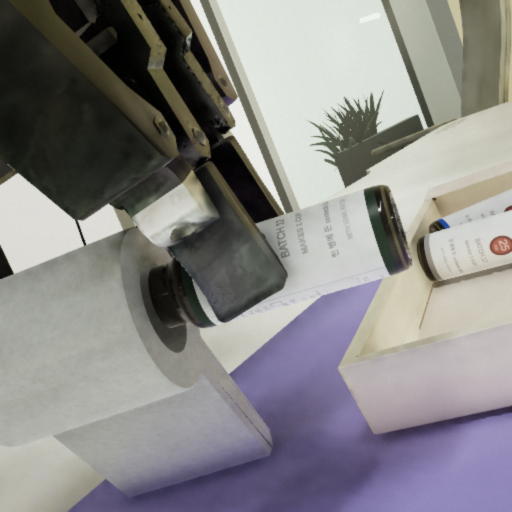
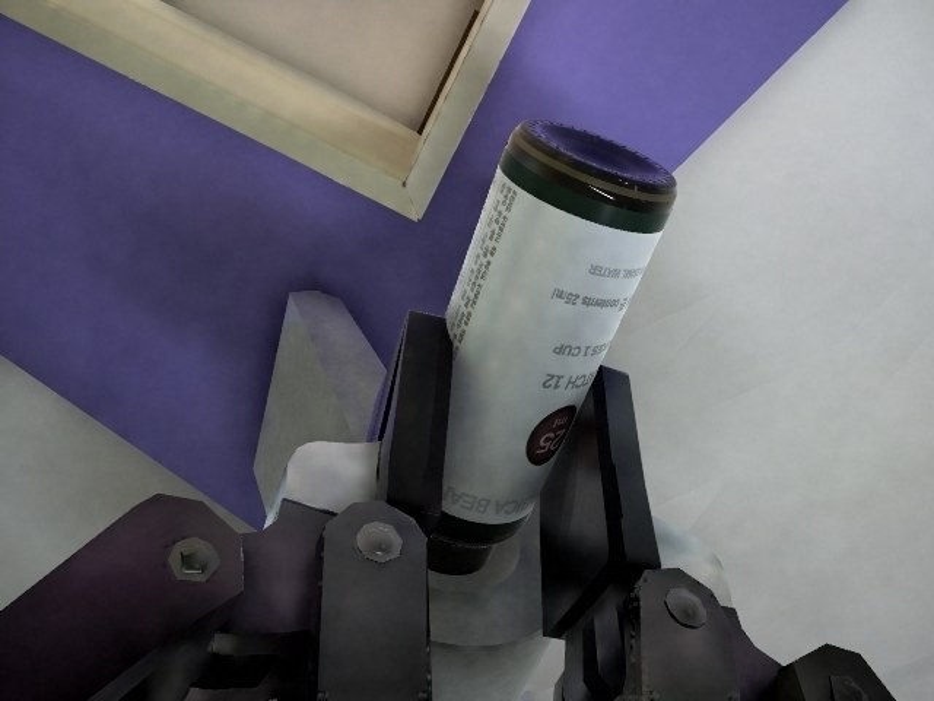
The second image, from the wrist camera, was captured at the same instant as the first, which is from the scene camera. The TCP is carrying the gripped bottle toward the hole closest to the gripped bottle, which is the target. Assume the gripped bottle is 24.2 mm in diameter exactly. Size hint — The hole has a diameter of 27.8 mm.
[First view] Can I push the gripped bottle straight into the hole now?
Not yet. Swing the gripped bottle's back end 3 deg toward the top of the picture, pivoting on its leading end. Shift the gripped bottle 3 mm toward the bottom of the picture. Then push it straight in.
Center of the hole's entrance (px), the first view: (164, 306)
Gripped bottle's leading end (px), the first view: (163, 297)
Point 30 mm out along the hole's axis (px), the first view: (259, 271)
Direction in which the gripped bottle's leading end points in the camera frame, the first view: [-0.93, 0.28, 0.25]
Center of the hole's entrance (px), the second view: (444, 529)
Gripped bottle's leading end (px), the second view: (441, 535)
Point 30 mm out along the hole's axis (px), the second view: (496, 392)
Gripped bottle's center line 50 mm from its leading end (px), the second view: (546, 281)
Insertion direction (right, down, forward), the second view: [-0.28, 0.82, 0.50]
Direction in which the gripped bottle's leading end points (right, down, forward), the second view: [-0.32, 0.84, 0.45]
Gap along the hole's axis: 1 mm
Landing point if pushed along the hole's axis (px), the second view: (440, 538)
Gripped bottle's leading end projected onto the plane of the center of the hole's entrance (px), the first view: (161, 297)
